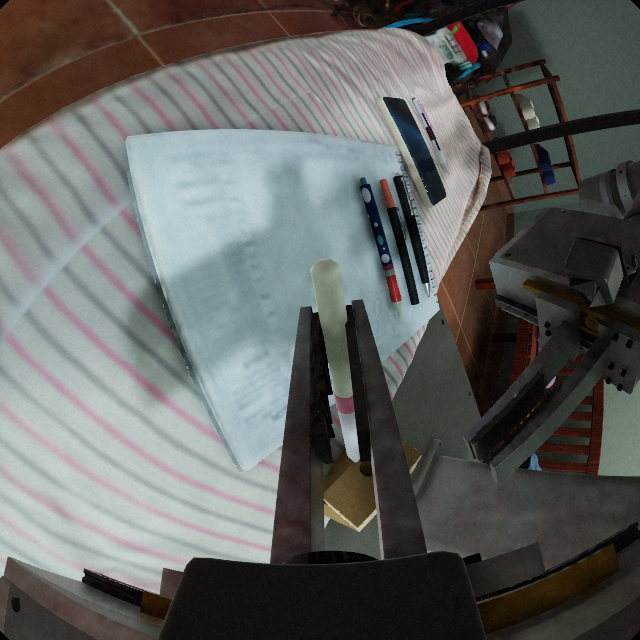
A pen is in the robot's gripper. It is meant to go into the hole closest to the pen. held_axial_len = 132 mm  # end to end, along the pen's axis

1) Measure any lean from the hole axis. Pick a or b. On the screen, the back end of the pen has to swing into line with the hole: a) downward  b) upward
a

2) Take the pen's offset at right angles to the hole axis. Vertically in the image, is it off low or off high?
High

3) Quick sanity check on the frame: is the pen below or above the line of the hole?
Above

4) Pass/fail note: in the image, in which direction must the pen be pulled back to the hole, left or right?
Right

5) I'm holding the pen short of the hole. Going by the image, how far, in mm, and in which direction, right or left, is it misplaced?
7.5 mm, left
